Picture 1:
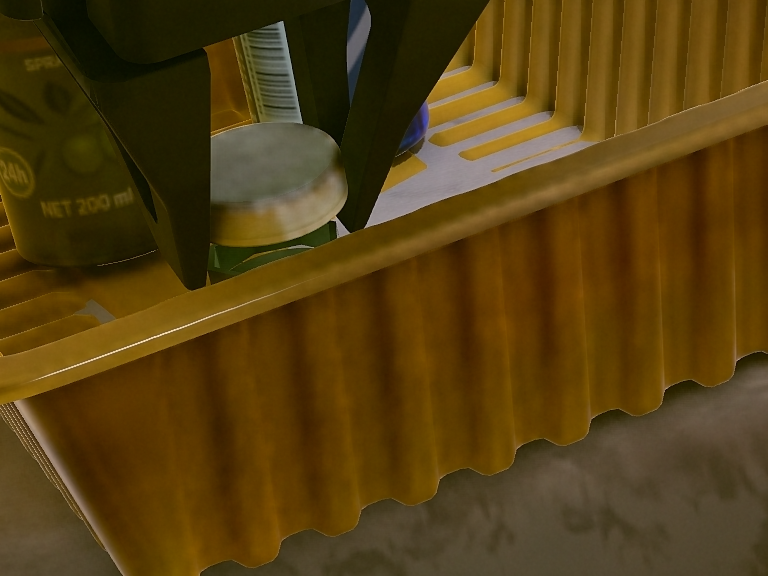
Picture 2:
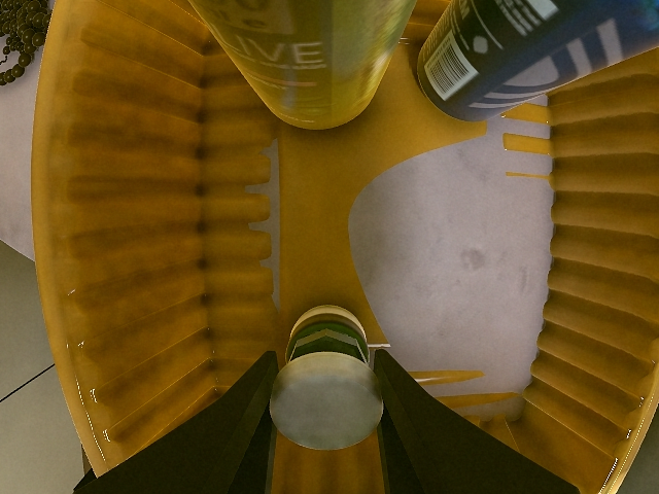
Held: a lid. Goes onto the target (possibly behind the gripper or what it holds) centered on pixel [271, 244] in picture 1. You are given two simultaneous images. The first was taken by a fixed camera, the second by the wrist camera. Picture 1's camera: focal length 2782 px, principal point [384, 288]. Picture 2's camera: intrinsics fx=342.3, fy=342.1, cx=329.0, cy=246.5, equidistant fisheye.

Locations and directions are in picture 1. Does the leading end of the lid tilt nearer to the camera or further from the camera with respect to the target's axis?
further
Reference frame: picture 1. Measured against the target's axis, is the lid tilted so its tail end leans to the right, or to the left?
right
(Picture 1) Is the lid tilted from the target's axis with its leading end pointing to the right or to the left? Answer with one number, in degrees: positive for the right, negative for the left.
-3
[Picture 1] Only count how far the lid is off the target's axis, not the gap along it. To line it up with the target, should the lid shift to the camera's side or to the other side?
the other side
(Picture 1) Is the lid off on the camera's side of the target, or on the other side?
the camera's side
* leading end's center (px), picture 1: [264, 202]
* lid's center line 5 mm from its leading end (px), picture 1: [260, 180]
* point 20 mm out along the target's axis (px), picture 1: [249, 149]
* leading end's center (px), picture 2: [326, 395]
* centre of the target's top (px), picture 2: [327, 374]
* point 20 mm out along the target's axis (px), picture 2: [326, 408]
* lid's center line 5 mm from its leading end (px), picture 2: [326, 406]
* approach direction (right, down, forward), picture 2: [0.00, -0.12, 0.99]
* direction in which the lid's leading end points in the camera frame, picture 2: [0.00, -0.27, 0.96]
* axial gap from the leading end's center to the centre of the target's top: 9.7 mm
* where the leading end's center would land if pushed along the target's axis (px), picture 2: [326, 380]
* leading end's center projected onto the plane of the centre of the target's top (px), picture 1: [275, 248]
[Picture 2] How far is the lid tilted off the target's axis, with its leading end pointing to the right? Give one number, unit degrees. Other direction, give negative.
0
